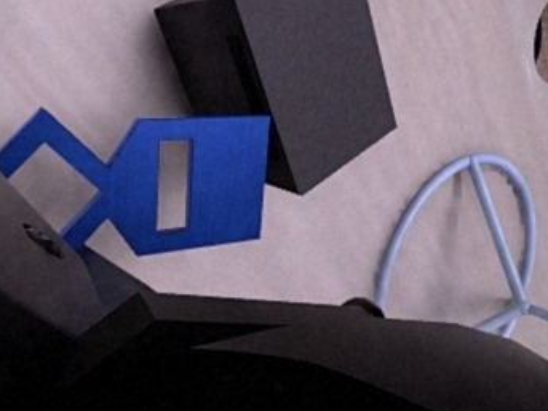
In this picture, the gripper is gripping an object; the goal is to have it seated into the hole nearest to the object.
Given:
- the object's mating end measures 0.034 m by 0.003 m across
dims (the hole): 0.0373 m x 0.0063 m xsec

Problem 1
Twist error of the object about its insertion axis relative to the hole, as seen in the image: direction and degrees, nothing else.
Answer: clockwise 3°
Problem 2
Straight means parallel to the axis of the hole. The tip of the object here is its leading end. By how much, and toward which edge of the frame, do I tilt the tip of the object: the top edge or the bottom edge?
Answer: 25° toward the top edge
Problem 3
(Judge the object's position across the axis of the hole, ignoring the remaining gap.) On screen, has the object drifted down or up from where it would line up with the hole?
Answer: Down
